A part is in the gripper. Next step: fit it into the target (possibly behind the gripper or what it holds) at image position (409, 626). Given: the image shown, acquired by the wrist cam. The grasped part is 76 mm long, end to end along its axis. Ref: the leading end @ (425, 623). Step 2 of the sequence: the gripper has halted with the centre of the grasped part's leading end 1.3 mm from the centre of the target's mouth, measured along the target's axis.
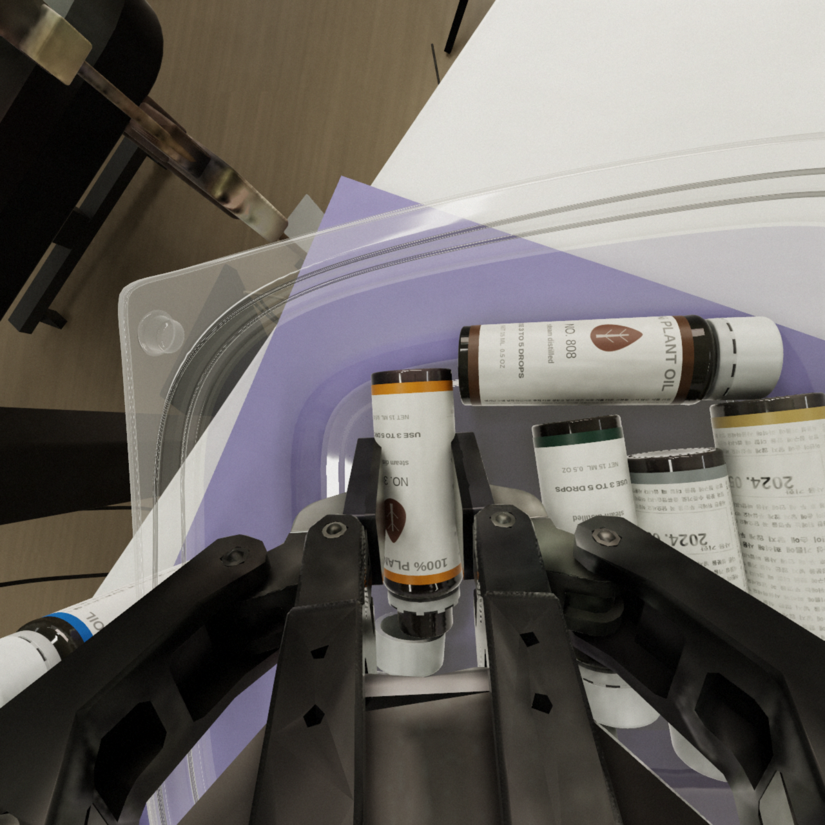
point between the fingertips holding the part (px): (416, 462)
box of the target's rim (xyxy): [380, 613, 439, 640]
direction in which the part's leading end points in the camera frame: [0.06, 1.00, 0.05]
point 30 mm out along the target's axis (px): (416, 526)
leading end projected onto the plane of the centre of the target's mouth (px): (425, 628)
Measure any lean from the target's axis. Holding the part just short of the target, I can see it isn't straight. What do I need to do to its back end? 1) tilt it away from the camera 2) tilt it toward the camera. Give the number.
1
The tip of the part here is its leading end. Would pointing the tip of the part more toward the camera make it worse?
No
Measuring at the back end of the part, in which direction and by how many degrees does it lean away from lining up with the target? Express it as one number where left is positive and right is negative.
+6.7°
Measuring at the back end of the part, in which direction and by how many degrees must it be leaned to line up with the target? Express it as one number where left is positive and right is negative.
-6.7°
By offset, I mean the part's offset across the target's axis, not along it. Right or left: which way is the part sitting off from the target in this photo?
right
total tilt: 8.0°
